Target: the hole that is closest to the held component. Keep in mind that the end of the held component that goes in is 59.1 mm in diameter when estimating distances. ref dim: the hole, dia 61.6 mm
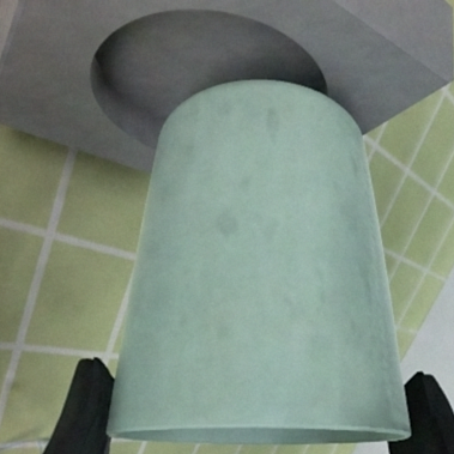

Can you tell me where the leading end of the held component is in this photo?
[261, 146]
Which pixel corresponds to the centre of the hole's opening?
[212, 103]
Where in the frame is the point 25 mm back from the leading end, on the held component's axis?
[261, 228]
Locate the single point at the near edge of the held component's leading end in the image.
[268, 74]
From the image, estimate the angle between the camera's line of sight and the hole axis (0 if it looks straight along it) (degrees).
56
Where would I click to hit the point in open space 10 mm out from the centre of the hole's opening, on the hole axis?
[211, 139]
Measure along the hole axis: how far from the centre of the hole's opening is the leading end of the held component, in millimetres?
7 mm
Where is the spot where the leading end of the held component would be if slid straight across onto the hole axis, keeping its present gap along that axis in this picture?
[212, 126]
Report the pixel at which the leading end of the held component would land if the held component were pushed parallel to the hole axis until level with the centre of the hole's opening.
[261, 124]
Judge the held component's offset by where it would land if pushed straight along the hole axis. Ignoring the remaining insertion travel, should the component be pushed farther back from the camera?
No.
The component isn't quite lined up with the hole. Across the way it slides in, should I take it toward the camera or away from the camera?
toward
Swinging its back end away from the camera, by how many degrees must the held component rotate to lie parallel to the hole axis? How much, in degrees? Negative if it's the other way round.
4
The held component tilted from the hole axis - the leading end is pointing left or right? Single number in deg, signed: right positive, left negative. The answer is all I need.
0
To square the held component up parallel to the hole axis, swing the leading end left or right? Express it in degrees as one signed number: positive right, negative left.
0
